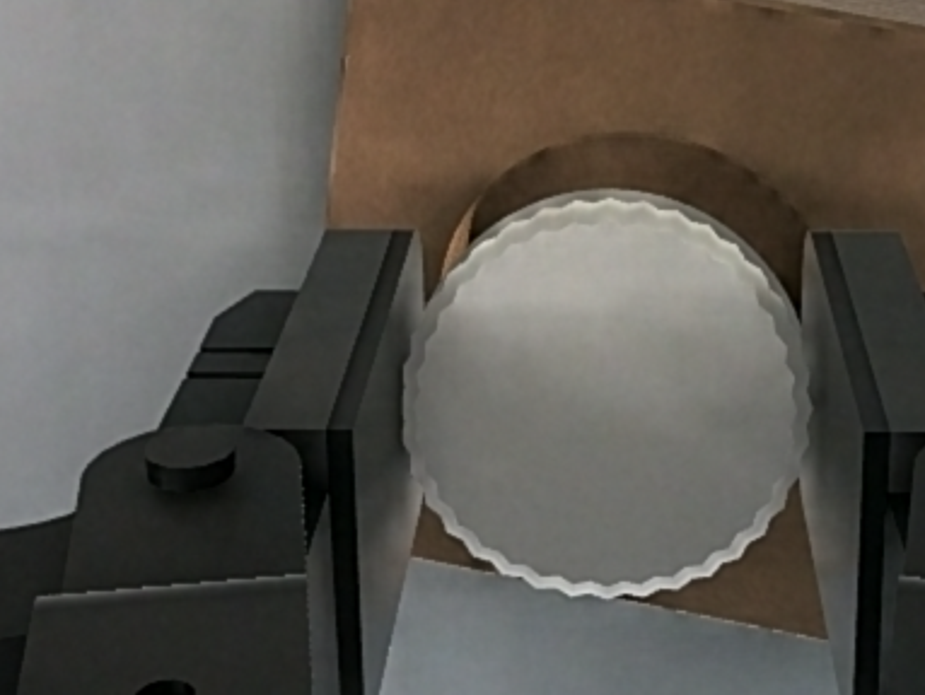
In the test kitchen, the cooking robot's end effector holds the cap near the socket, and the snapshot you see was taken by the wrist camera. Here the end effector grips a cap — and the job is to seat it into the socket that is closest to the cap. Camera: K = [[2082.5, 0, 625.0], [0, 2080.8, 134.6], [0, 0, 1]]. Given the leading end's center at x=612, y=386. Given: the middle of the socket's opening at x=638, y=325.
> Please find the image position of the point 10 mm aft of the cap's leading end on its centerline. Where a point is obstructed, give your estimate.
x=610, y=399
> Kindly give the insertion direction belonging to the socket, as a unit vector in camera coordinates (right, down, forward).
[0.14, -0.30, 0.94]
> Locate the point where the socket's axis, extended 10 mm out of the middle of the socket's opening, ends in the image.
x=622, y=373
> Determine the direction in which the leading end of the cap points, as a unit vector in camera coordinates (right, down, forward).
[0.01, 0.02, 1.00]
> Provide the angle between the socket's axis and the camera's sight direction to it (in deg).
24
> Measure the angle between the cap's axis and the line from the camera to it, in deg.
6
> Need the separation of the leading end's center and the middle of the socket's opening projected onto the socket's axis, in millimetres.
12.2
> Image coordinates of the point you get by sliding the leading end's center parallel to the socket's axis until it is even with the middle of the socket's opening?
x=633, y=327
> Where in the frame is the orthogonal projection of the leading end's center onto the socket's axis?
x=618, y=384
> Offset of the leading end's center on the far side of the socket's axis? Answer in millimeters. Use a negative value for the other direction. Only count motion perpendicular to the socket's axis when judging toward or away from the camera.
0.4
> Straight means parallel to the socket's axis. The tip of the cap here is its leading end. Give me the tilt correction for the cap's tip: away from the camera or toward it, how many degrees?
Toward the camera, 20°
